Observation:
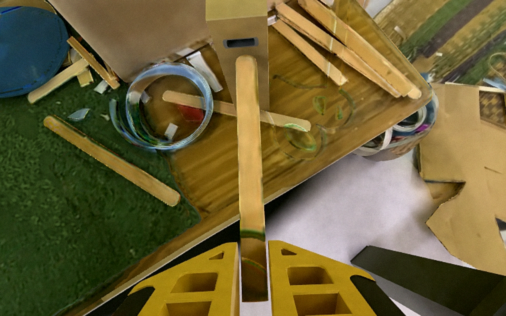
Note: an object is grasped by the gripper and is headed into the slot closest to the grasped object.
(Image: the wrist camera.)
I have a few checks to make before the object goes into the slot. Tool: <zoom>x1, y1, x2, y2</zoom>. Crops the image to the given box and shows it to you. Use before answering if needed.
<zoom>190, 30, 290, 130</zoom>
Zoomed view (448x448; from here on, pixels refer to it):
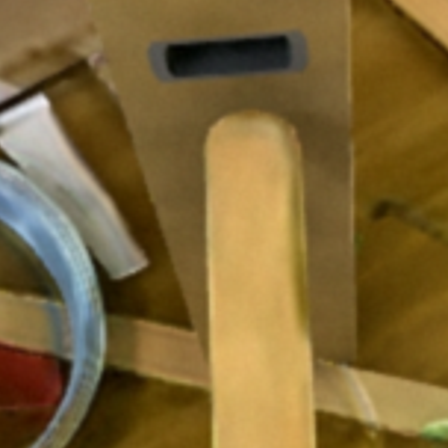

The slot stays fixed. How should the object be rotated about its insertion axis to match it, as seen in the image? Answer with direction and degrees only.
counterclockwise 6.9 degrees

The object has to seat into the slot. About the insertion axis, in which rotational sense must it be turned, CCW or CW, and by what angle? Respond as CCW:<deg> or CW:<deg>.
CCW:6.9

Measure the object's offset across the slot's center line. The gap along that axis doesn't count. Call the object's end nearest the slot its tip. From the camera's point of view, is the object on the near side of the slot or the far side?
The far side.

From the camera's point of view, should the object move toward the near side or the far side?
Toward the near side.

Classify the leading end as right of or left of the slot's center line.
right

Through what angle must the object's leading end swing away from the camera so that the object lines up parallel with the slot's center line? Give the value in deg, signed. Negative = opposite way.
+0.3

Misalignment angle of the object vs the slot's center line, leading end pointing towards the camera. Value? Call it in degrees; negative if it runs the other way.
+0.3
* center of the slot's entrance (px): (228, 57)
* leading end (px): (251, 112)
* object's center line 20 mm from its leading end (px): (258, 293)
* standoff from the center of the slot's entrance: 3.5 mm
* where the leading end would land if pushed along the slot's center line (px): (250, 82)
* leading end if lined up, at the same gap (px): (229, 87)
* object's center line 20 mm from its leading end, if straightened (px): (257, 292)
